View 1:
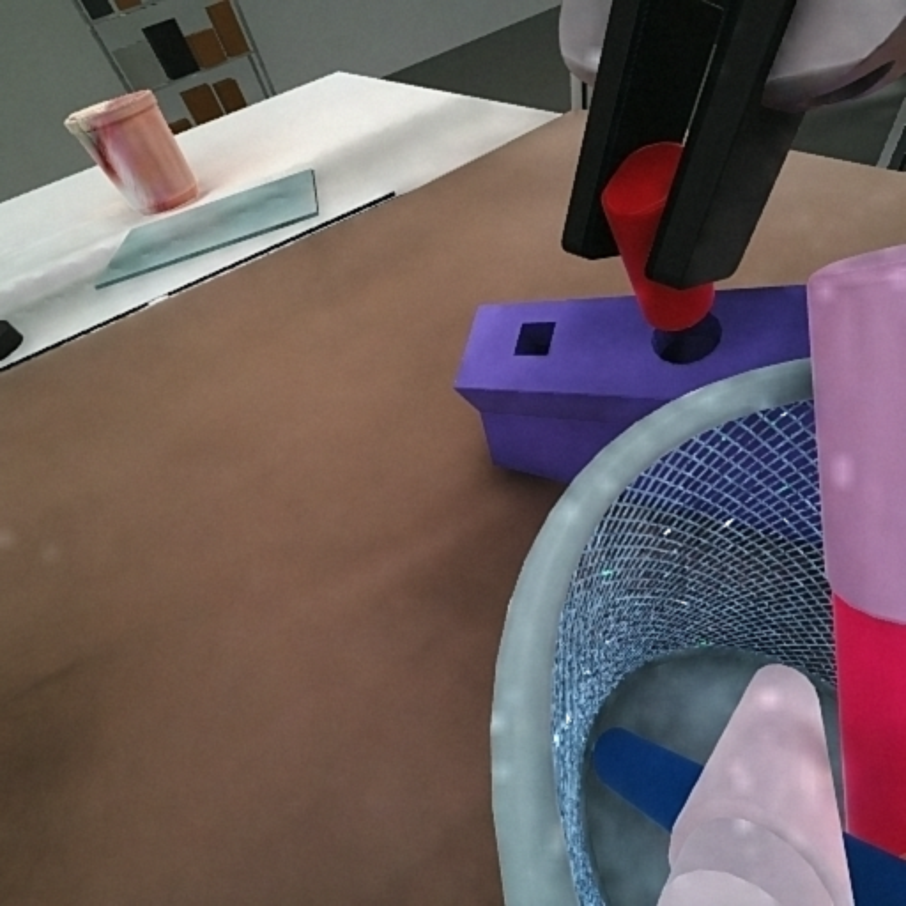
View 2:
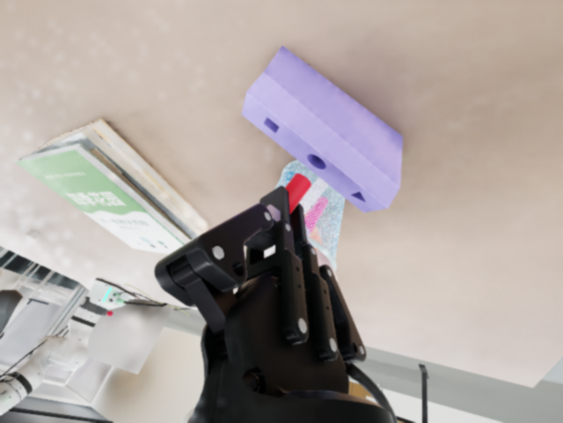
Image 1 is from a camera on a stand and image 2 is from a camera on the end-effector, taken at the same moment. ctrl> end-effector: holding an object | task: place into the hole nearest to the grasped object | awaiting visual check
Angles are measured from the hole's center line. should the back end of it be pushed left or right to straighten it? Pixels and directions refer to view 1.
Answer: right
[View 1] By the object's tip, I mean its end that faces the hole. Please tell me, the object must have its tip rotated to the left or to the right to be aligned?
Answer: To the left.
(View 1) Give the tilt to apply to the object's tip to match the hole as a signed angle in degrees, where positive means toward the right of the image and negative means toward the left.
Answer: -2°
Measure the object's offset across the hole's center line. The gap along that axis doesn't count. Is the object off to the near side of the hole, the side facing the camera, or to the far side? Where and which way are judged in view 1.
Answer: near
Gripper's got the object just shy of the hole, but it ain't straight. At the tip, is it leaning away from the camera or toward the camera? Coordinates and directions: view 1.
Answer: Away
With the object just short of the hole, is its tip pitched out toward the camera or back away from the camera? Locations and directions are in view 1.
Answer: Back away from the camera
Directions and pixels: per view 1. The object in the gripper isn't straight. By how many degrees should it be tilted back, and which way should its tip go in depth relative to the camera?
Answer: 3°, tip toward the camera
